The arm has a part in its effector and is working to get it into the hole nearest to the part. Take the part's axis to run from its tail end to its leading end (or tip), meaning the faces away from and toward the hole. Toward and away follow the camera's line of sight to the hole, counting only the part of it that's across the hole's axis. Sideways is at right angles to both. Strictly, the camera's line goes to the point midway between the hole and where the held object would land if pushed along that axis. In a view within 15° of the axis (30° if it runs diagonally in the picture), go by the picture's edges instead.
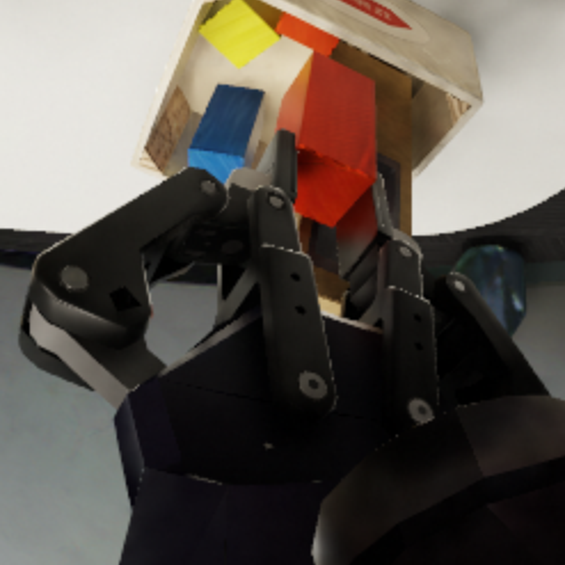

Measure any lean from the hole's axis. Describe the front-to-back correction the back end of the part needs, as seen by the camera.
Leaning toward the camera
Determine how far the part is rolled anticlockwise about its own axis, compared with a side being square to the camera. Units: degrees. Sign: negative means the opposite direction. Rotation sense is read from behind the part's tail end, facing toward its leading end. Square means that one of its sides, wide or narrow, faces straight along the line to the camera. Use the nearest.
19.0
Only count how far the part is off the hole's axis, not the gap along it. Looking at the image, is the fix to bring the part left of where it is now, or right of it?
The fix is to bring it right.
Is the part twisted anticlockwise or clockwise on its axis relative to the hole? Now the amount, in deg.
anticlockwise, 1.6°
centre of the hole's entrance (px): (360, 206)
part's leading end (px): (304, 159)
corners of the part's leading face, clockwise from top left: (280, 99), (340, 128), (333, 229), (260, 198)
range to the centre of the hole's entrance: 22.0 cm
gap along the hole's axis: 2.8 mm
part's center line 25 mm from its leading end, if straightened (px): (336, 116)
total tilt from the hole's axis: 2.6°
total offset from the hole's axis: 28.1 mm
